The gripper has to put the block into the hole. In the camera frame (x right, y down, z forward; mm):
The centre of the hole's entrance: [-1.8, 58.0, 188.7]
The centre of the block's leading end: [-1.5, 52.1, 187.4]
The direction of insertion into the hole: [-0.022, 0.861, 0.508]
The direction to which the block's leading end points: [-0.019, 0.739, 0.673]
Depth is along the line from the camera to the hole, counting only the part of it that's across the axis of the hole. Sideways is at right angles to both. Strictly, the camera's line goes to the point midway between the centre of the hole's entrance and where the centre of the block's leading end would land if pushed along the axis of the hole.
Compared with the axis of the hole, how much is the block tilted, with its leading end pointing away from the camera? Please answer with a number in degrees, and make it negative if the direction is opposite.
12
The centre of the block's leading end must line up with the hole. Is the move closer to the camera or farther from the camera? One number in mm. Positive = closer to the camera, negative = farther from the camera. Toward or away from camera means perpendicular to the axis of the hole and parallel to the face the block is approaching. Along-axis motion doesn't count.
2
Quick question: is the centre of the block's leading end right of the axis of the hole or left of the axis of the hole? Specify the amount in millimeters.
0 mm
